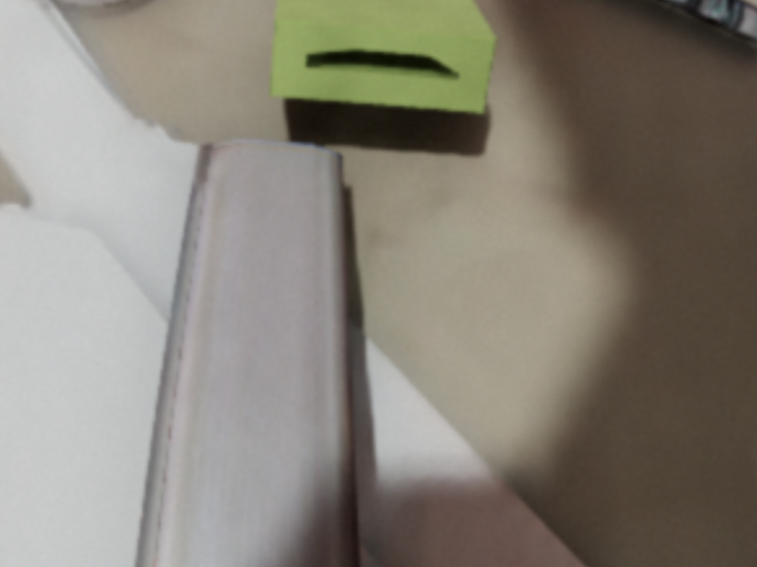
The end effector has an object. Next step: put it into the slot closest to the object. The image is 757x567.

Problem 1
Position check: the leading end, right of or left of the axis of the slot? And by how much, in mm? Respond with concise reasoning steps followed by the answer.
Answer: Leading end at (271, 147), slot at (384, 62)
Gap along the axis ≈ 3.6 mm
Pushed straight in, it lands at (271, 140)
Its miss has a component of 117.7 px left
Scale that way ≈ 4.67 px/mm
Offset = 117.7 / 4.67 = 25.2 mm
Answer: Left, 25.2 mm
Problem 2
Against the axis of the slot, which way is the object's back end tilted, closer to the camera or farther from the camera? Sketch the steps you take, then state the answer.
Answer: Leading end at (271, 147)
50 mm back along its center line: (260, 314)
If it were straight, that would be at (262, 278)
The difference has a component of 38.3 px farther from the camera
At about 4.83 px/mm, that's 38.3 / 4.83 = 7.9 mm
Its back end leans asin(7.9 / 50) = 9° that way, so its leading end points closer to the camera
Answer: Farther
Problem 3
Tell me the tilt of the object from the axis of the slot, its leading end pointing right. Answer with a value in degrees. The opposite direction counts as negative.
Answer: +2
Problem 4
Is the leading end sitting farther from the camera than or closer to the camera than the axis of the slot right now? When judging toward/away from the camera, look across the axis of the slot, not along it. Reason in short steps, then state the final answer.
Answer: Leading end at (271, 147), slot at (384, 62)
Gap along the axis ≈ 3.6 mm
Pushed straight in, it lands at (271, 140)
Its miss has a component of 70.0 px farther from the camera
Scale that way ≈ 4.28 px/mm
Offset = 70.0 / 4.28 = 16.4 mm
Answer: Farther
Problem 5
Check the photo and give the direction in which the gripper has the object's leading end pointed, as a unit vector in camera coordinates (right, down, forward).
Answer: [-0.04, -0.64, 0.77]
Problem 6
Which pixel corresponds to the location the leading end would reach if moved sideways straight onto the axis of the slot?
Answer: (385, 68)
